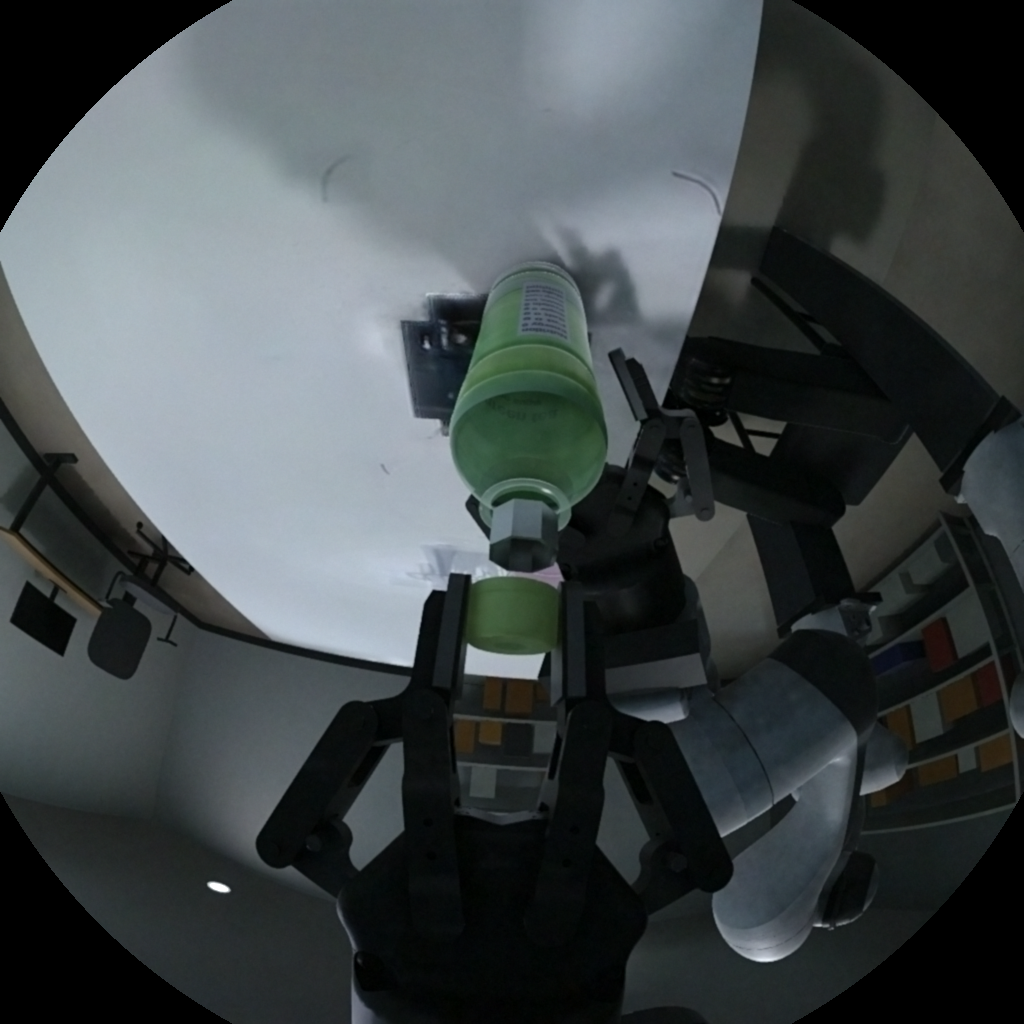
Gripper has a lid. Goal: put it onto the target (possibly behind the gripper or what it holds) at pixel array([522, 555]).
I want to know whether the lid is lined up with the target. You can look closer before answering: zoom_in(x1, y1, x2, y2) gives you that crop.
zoom_in(460, 510, 650, 700)
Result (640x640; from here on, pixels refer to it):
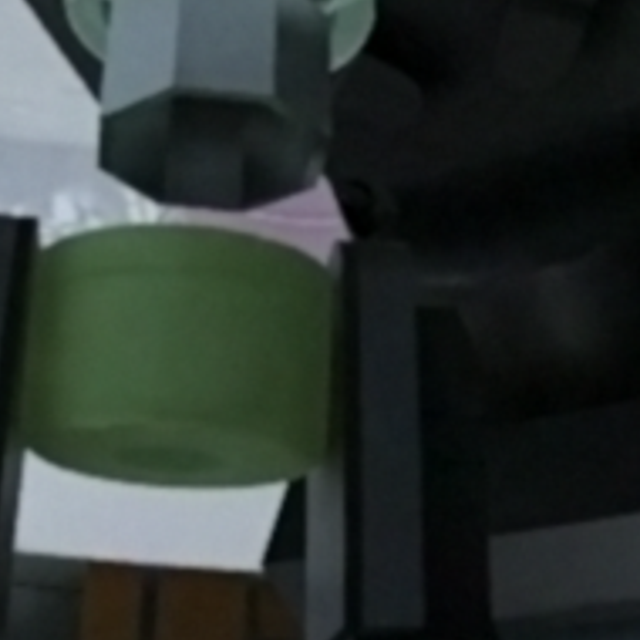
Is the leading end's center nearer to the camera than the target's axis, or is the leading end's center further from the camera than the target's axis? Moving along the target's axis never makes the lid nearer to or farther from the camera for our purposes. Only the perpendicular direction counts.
further
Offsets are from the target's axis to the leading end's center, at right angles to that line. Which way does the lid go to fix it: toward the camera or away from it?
Toward the camera, 6 mm.
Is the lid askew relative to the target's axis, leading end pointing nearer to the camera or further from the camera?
nearer
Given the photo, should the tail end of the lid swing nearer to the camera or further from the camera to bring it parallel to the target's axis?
nearer
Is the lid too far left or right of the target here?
left
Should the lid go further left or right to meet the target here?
right
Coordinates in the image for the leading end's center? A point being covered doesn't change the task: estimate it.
(182, 280)
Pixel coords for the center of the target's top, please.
(211, 154)
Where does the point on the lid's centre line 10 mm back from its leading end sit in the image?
(176, 379)
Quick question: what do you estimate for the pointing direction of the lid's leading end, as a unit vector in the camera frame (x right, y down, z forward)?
[0.07, -0.85, 0.53]
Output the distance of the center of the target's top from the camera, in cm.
13.2 cm
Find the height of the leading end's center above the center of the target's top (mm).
11
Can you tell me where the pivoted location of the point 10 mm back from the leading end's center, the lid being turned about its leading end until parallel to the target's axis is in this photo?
(176, 375)
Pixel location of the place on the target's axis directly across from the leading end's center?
(205, 253)
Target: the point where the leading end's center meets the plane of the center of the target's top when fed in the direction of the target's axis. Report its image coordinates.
(189, 184)
